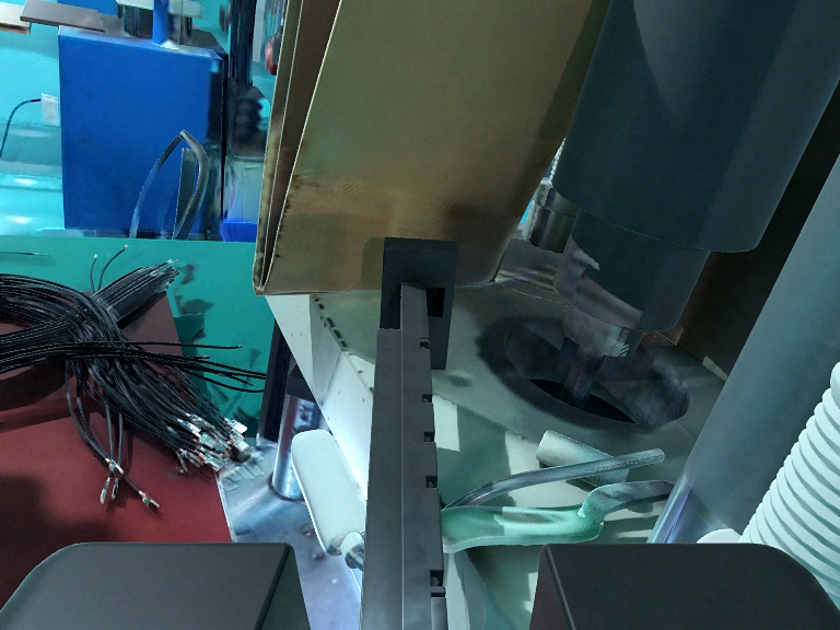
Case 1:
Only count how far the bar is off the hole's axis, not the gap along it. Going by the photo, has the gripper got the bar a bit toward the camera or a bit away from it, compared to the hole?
A bit toward the camera, 7.0 mm.

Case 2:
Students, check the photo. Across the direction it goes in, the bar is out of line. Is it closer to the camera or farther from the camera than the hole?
Closer

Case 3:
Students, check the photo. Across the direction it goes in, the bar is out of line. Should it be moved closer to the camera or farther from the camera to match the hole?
Farther

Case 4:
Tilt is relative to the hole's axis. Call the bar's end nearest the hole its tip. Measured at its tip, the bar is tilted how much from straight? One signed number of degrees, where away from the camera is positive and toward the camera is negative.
-4°

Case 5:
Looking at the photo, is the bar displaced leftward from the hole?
Yes

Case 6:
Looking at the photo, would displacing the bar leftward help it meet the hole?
No
